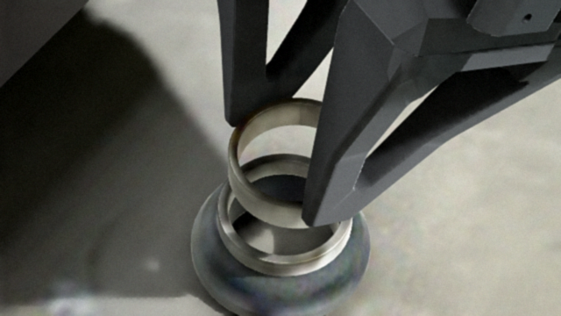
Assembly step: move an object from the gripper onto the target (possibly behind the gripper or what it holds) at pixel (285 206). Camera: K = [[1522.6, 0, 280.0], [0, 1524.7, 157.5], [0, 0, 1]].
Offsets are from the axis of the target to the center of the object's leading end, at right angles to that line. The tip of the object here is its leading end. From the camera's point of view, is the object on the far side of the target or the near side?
The far side
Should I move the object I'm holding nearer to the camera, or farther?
I should move it nearer.
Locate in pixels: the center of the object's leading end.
[296, 172]
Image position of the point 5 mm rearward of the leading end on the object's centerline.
[296, 160]
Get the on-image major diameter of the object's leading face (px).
136 px
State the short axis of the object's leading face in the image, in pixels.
110 px
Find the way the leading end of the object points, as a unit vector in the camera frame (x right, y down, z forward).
[-0.02, 0.59, 0.80]
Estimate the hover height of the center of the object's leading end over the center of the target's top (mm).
13 mm
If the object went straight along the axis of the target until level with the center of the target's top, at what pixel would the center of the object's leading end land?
[294, 202]
